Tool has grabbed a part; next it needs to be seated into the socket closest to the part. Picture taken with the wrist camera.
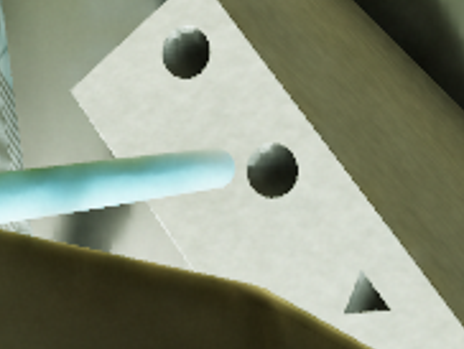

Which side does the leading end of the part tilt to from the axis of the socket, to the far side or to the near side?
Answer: far side
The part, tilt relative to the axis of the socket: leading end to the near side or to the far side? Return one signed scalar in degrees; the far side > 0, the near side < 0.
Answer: 4
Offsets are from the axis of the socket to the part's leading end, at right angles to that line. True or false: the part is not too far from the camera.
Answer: False
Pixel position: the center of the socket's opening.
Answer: [272, 170]
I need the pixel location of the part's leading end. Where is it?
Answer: [218, 167]
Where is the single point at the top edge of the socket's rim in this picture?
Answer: [272, 142]
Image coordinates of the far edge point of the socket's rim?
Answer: [246, 170]
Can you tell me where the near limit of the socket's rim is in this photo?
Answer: [298, 171]
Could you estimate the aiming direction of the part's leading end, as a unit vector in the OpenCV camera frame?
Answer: [0.58, -0.02, 0.81]
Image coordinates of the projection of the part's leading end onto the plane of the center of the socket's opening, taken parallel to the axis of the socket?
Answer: [260, 167]
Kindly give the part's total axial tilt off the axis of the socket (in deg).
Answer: 5 degrees
